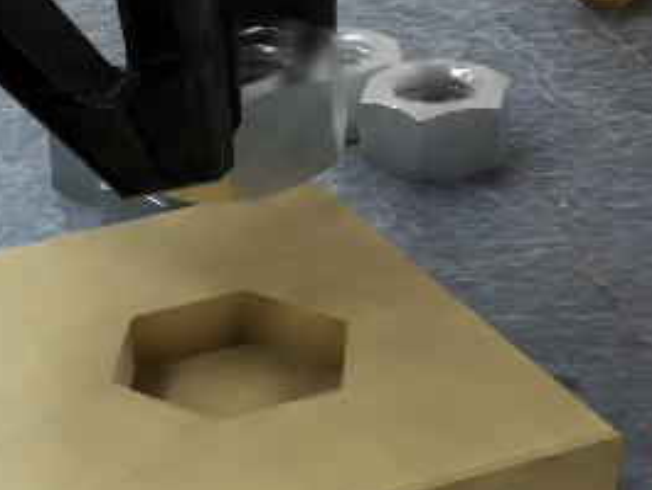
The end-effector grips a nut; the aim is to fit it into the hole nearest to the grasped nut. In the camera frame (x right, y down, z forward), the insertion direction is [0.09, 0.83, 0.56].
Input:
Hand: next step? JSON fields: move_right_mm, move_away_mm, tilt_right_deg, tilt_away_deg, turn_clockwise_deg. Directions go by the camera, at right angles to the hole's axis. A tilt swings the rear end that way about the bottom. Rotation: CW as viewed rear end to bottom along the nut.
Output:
{"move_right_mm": -2.6, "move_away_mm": -18.1, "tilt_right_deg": 8, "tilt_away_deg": 2, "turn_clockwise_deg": 0}
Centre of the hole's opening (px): (231, 351)
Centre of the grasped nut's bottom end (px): (247, 158)
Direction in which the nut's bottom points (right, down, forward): [0.22, 0.79, 0.57]
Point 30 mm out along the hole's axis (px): (222, 109)
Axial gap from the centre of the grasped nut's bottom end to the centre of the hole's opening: 16.3 mm
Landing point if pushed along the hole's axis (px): (250, 279)
